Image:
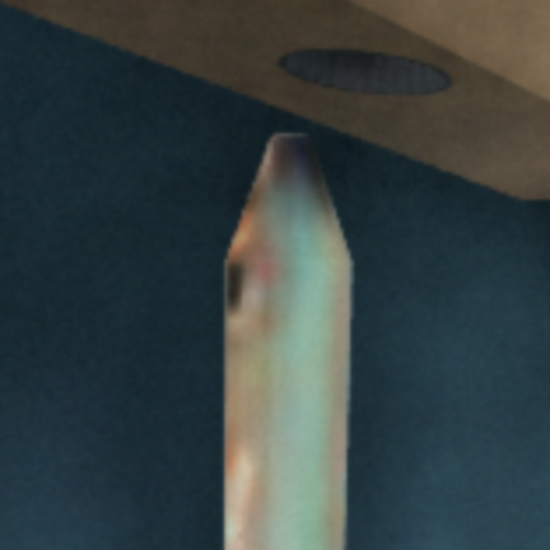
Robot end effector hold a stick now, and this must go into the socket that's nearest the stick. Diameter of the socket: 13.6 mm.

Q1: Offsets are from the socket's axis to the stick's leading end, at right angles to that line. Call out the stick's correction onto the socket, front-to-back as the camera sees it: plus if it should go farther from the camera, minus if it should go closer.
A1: -9.7 mm

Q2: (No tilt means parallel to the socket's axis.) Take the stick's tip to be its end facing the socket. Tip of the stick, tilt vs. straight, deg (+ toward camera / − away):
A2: 3°

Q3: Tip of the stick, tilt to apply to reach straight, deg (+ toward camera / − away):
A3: -3°

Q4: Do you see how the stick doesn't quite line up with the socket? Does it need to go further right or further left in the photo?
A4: It needs to go further right.

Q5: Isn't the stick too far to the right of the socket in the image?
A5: No

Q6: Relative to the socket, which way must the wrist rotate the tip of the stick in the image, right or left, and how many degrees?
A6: Right, 6 degrees

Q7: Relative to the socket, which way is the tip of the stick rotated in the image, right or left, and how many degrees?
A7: Left, 6 degrees

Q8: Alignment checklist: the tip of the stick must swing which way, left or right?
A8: right
